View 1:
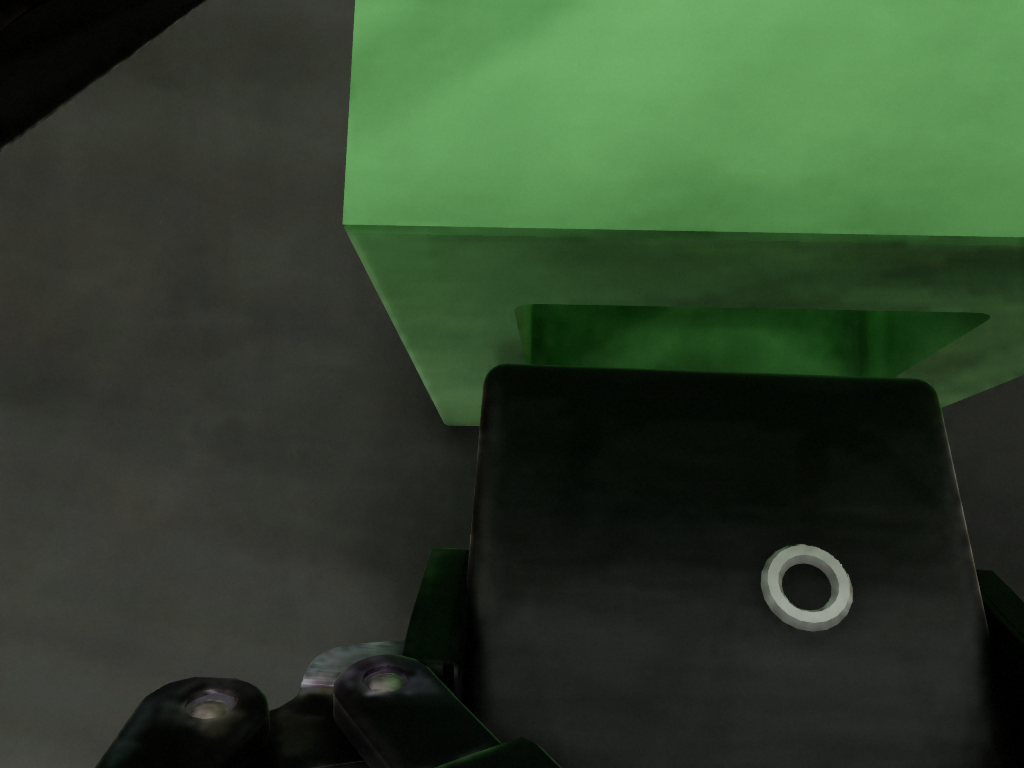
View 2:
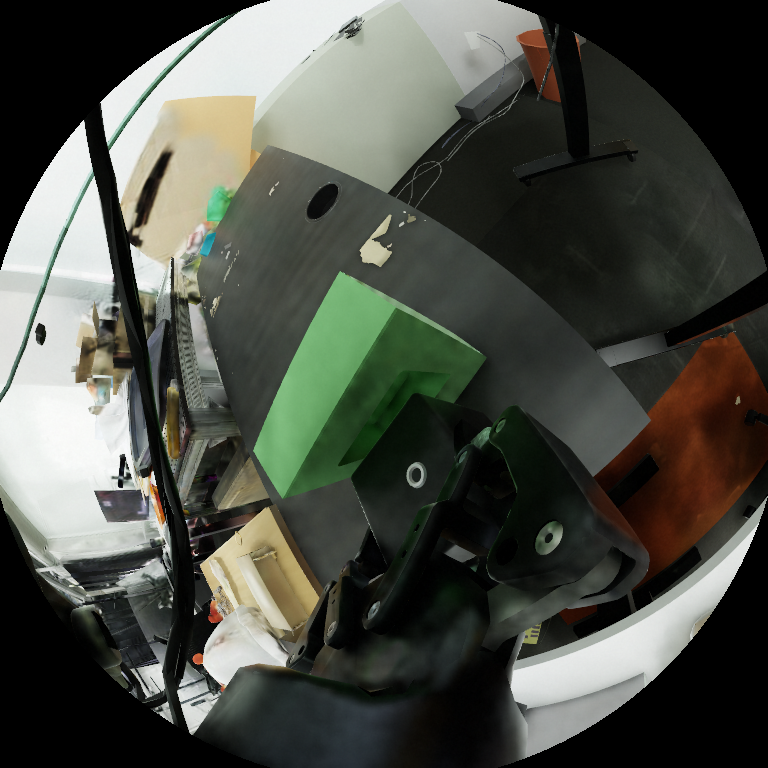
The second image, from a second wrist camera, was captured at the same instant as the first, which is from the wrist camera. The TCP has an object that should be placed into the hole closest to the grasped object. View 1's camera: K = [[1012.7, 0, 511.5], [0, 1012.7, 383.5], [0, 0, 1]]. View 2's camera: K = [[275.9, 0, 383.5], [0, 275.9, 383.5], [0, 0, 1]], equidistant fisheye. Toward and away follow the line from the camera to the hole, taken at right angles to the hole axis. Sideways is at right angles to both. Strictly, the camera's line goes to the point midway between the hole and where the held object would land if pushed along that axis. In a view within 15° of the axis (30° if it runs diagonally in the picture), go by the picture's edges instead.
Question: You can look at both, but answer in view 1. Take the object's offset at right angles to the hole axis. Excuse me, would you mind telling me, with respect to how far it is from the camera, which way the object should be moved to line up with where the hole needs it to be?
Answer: Nearer the camera
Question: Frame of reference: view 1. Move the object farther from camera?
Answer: No
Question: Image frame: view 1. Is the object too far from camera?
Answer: Yes
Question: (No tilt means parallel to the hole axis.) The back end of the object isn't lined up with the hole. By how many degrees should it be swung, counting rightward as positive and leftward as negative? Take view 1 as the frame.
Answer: -3°
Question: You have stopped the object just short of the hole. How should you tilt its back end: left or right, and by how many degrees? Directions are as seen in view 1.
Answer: Left, 3°
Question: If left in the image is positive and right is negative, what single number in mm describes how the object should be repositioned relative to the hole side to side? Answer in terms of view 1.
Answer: -6.4 mm
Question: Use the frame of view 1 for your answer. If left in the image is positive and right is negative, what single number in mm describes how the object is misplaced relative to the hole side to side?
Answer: +6.4 mm
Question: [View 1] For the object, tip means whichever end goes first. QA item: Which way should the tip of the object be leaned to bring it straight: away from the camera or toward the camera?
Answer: The tip should be leaned 23° toward the camera.
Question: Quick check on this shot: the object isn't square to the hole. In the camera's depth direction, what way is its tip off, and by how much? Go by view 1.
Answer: Away from the camera, 23°
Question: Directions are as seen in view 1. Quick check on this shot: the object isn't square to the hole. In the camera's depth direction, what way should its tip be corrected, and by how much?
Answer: Toward the camera, 23°
